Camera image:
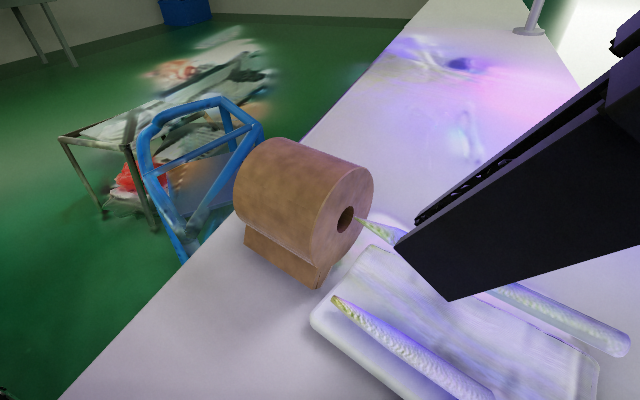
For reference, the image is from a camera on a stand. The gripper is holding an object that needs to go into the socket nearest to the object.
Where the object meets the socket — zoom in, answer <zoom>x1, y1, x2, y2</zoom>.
<zoom>320, 170, 420, 270</zoom>
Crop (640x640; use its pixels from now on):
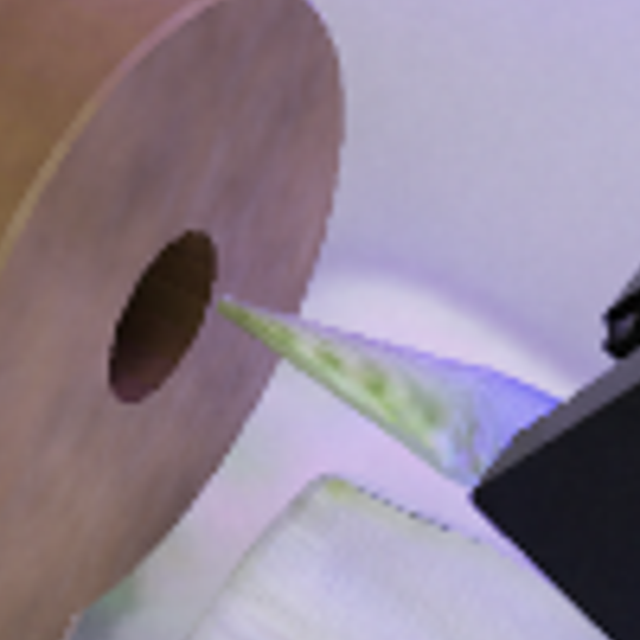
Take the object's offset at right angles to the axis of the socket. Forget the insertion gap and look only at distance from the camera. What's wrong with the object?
Too far from the camera.
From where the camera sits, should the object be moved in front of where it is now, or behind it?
in front
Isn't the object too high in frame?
Yes
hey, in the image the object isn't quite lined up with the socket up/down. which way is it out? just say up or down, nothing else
up
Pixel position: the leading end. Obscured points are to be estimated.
(220, 303)
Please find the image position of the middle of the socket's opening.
(163, 317)
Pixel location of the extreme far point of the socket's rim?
(197, 333)
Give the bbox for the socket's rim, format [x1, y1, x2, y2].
[108, 230, 215, 403]
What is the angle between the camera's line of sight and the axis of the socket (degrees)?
66.0°
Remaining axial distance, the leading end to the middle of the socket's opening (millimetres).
1 mm
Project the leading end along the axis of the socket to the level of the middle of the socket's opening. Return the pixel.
(209, 298)
